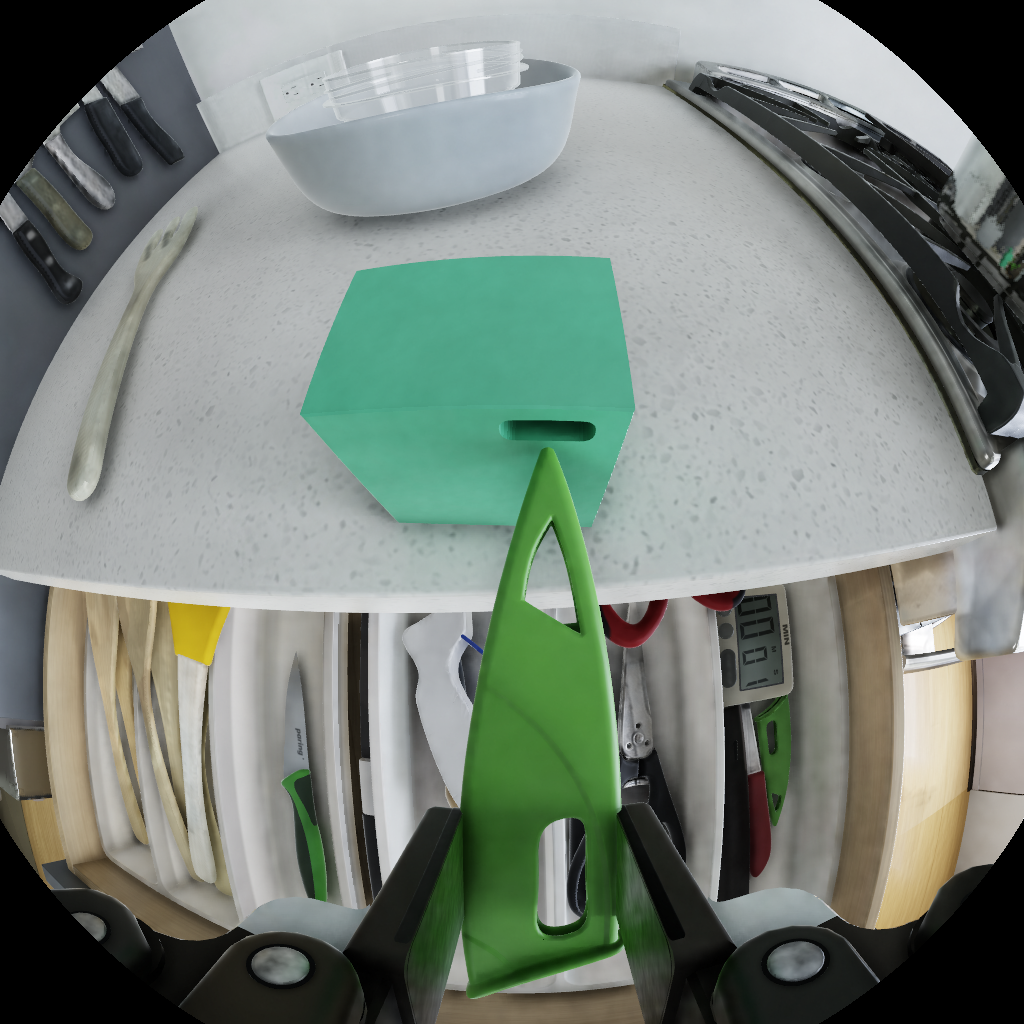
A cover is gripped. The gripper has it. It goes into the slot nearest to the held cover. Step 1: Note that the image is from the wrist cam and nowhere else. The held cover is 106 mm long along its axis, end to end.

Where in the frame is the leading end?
(547, 452)

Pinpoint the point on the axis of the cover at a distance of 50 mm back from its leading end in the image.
(536, 758)

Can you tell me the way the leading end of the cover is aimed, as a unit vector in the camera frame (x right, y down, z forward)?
[0.05, -0.96, 0.29]

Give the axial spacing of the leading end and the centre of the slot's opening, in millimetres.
1.3 mm

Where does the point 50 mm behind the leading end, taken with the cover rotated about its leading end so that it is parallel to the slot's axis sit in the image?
(539, 763)

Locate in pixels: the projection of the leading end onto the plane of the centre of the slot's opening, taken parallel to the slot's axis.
(547, 445)

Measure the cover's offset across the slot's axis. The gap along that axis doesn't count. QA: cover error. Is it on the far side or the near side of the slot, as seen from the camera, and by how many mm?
Far side, 5.0 mm

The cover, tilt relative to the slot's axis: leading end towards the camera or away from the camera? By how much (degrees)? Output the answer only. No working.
towards, 3°

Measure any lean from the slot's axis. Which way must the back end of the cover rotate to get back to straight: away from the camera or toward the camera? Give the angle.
Toward the camera, 3°

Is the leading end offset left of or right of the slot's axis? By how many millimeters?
right, 0.1 mm
